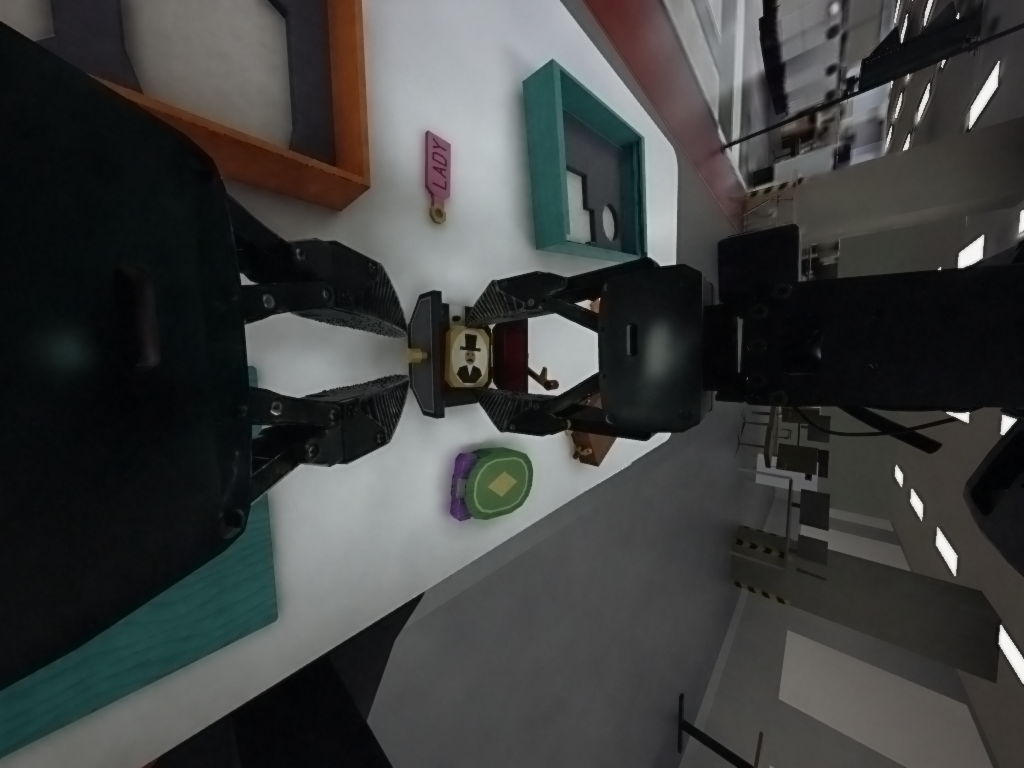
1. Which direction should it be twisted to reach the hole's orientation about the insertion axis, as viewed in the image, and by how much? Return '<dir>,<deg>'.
counterclockwise,5

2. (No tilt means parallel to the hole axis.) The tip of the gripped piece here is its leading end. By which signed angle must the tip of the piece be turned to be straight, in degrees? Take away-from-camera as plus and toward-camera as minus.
-4°

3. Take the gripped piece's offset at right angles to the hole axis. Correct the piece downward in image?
Yes

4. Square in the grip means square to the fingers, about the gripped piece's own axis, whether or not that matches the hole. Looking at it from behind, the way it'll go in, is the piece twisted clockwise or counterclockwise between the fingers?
clockwise

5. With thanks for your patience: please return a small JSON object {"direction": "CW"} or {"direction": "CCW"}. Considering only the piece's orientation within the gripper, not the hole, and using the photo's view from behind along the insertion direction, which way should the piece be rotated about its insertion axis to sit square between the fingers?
{"direction": "CCW"}
